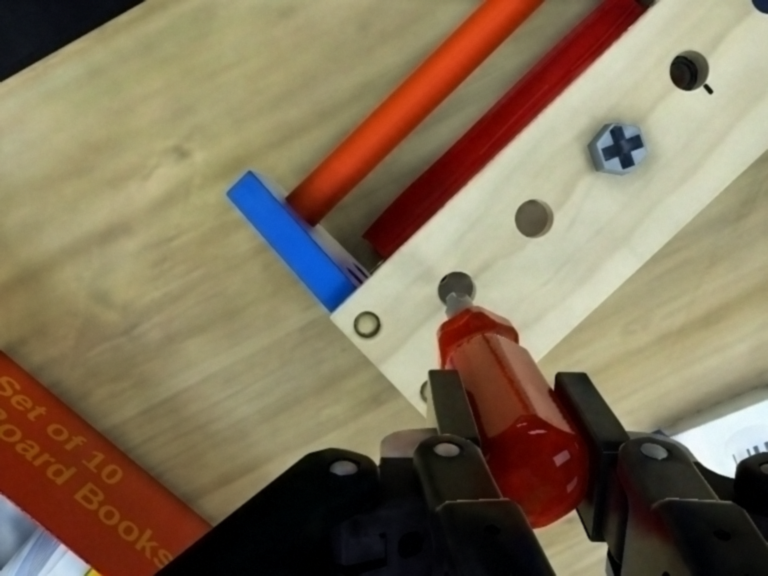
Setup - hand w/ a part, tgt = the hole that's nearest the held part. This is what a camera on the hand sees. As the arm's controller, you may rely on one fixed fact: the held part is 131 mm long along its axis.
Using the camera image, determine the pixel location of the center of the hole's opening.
(457, 290)

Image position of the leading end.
(454, 297)

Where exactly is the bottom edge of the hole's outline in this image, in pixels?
(457, 309)

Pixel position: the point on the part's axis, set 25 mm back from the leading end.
(463, 317)

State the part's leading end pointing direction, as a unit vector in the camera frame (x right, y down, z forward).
[-0.02, -0.26, 0.96]

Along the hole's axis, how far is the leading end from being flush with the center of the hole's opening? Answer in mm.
Hard to tell when looking along the axis: roughly 4 to 33 mm. A look from the side would settle it.

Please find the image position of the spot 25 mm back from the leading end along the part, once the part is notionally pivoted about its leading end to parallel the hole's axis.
(461, 306)

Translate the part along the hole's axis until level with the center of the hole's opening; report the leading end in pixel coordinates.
(451, 293)

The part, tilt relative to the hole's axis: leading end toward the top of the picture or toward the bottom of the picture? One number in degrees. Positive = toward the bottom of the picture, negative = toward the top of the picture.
-8.9

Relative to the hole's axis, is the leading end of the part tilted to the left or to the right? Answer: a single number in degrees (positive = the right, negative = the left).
-1.2

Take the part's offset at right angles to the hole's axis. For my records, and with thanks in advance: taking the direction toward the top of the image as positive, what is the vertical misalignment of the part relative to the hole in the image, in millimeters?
-1.3 mm

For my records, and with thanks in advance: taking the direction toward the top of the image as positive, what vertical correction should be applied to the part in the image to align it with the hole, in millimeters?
+1.3 mm
